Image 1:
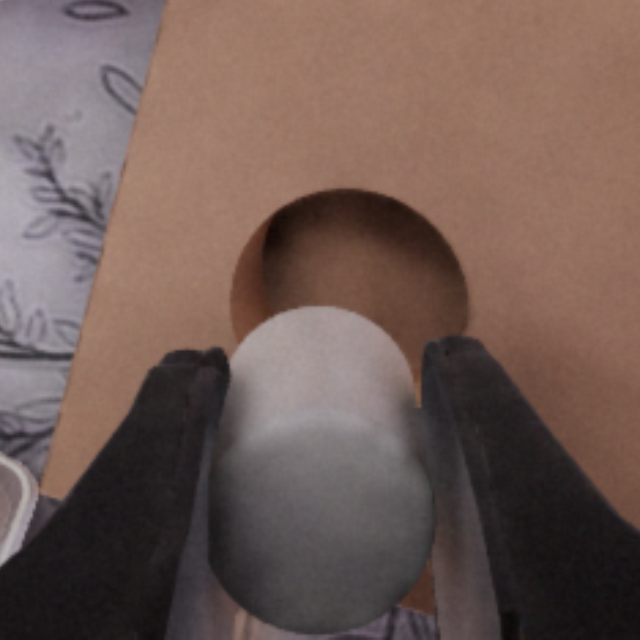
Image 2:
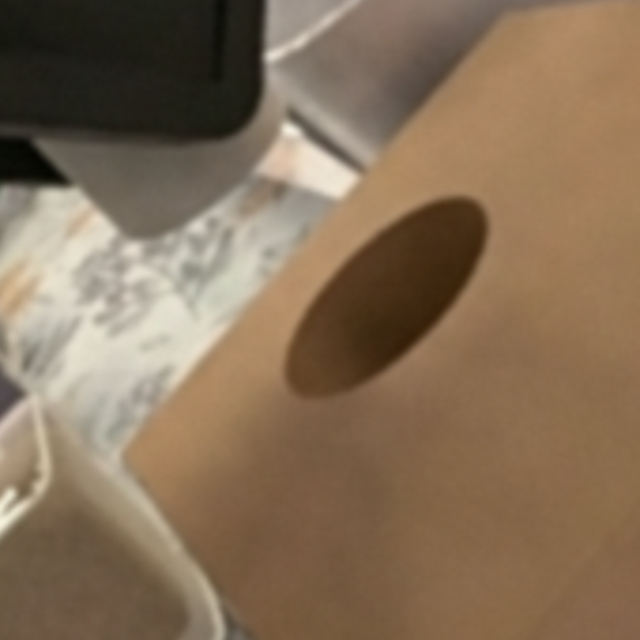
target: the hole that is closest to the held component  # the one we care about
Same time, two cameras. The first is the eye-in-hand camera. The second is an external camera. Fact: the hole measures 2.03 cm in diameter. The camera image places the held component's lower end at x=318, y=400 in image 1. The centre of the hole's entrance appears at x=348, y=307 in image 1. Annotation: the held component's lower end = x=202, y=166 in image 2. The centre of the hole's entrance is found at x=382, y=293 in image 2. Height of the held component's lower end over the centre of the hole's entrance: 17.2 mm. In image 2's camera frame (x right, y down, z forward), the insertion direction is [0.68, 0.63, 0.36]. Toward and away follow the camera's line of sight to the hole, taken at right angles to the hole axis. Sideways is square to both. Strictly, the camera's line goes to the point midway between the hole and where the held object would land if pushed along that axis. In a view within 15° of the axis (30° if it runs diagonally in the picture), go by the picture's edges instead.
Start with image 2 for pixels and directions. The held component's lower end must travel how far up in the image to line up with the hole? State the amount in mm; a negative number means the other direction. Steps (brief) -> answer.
Leading end at x=202, y=166, hole at x=382, y=293
Gap along the axis ≈ 17.2 mm
Pushed straight in, it lands at x=363, y=323
Its miss has a component of 34.3 px down in the image
Scale that way ≈ 13.19 px/mm
Offset = 34.3 / 13.19 = 2.6 mm
=> 2.6

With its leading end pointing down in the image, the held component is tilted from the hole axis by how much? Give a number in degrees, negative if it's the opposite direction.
5

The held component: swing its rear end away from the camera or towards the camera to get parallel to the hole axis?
away

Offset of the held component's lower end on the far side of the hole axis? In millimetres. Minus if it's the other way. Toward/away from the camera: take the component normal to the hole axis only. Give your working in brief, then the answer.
Image 2: leading end at x=202, y=166, hole at x=382, y=293
Image 1: leading end at x=318, y=400, hole at x=348, y=307
Let g be the gap along the axis, d the offset away from image 2's camera, and s the offset downward in image 2
s ≈ 2.6 mm
In image 2 it looks 15.1 mm out along the axis: 0.91 g + 0.41 d - 0.01 s = 15.1
In image 1 it looks 1.5 mm across the axis (right is positive): -1.0 d + 0.07 s = 1.5
Solving: g = 17.2 mm, d = -1.3 mm
=> -1.3

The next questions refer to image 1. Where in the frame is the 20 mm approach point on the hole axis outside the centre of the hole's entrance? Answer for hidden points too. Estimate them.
x=310, y=373

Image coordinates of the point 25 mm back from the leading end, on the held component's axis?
x=318, y=506

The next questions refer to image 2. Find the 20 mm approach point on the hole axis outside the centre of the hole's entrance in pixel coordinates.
x=197, y=110

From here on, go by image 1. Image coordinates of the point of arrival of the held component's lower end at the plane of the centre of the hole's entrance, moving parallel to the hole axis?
x=350, y=341

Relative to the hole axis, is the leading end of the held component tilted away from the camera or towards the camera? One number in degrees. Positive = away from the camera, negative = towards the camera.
5

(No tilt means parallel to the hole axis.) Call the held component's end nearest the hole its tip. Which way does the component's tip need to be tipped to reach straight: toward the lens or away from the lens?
Toward the lens, by 5°.
